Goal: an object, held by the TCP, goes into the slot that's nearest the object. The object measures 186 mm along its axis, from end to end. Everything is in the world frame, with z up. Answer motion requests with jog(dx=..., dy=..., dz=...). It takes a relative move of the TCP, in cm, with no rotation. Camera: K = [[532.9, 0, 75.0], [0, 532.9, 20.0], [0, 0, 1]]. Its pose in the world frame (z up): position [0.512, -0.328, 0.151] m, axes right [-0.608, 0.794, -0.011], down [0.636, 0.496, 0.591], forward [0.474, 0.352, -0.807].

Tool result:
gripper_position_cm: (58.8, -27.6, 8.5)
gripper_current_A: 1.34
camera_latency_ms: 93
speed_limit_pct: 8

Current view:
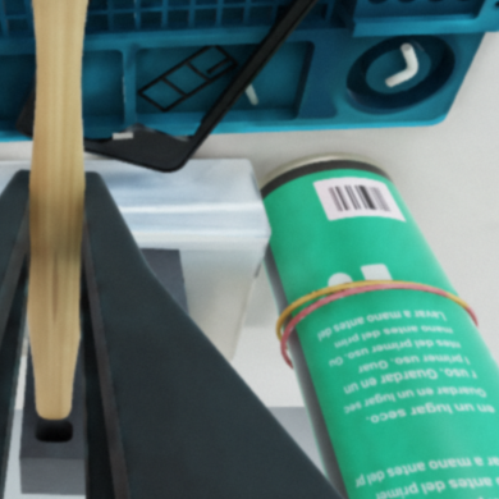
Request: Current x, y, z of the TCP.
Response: (58.8, -27.6, 8.5)
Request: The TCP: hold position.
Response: jog(dx=0.0, dy=0.0, dz=0.0)
